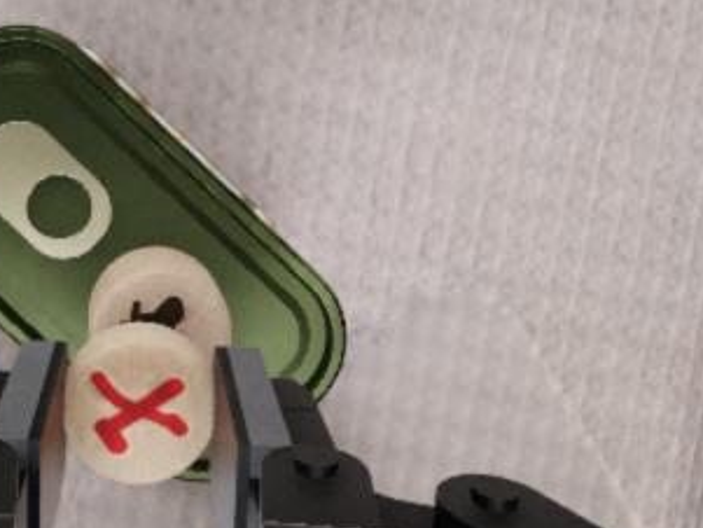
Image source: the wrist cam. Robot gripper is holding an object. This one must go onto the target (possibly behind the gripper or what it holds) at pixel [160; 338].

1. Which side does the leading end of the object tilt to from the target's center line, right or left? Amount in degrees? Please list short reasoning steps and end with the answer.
Leading end at (139, 389)
10 mm back along its center line: (138, 414)
If it were straight, that would be at (139, 409)
The difference has a component of 0.6 px left
At about 6.57 px/mm, that's 0.6 / 6.57 = 0.1 mm
Its rear end leans asin(0.1 / 10) = 1° that way, so its leading end points right
So: 1° right

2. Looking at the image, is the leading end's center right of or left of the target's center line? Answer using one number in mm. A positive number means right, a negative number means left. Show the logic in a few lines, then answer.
Leading end at (139, 389), target at (160, 338)
Gap along the axis ≈ 7.7 mm
Pushed straight on, it lands at (139, 375)
Its miss has a component of 21.5 px left
Scale that way ≈ 5.89 px/mm
Offset = 21.5 / 5.89 = 3.7 mm
So: -3.7

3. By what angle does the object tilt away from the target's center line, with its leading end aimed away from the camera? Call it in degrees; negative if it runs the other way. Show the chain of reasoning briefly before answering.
If it were straight, the object would be seen about 18° from end-on
It's seen about 22° from end-on
Its rear end leans 22 - 18 = 4° farther from the camera, so its leading end points closer to the camera
So: -4

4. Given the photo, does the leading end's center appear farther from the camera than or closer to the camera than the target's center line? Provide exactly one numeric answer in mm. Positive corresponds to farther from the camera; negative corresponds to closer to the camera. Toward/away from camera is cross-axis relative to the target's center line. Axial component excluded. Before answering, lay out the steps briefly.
Leading end at (139, 389), target at (160, 338)
Gap along the axis ≈ 7.7 mm
Pushed straight on, it lands at (139, 375)
Its miss has a component of 35.7 px farther from the camera
Scale that way ≈ 5.8 px/mm
Offset = 35.7 / 5.8 = 6.2 mm
So: 6.2

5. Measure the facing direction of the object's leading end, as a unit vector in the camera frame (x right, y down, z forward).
[0.00, -0.15, 0.99]
